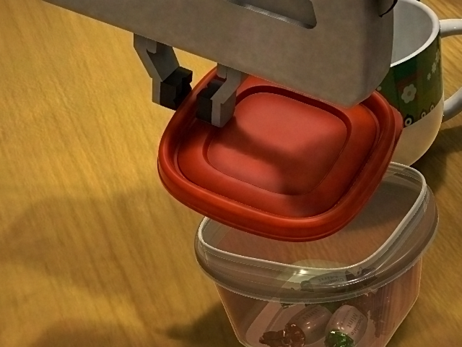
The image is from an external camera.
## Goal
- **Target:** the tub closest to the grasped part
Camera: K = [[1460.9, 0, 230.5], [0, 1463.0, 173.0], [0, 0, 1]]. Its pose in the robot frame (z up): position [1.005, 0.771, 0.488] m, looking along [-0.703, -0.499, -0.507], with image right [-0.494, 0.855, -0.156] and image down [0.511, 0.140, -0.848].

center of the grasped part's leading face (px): (282, 148)
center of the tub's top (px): (312, 206)
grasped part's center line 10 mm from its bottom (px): (282, 135)
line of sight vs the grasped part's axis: 42°
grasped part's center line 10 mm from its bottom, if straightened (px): (279, 131)
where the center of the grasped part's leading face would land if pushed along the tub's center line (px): (288, 188)
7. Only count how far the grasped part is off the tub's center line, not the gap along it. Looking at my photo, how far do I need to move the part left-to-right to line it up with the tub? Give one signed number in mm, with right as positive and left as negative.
+11 mm
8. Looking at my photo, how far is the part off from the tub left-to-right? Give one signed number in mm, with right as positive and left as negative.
-11 mm
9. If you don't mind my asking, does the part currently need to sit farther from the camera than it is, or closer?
closer
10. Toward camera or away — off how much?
21 mm away from the camera.
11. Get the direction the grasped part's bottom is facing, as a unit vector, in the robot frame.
[-0.20, -0.26, -0.94]
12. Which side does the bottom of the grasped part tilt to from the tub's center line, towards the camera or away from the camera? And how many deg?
away, 18°
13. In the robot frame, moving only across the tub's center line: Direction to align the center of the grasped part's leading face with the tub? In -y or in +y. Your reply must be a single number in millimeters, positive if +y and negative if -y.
21
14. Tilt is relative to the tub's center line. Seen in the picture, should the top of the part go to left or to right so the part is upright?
left
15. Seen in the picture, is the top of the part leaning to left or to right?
right
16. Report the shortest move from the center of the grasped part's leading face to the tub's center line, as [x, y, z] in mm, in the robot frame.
[12.4, 20.6, 0.0]
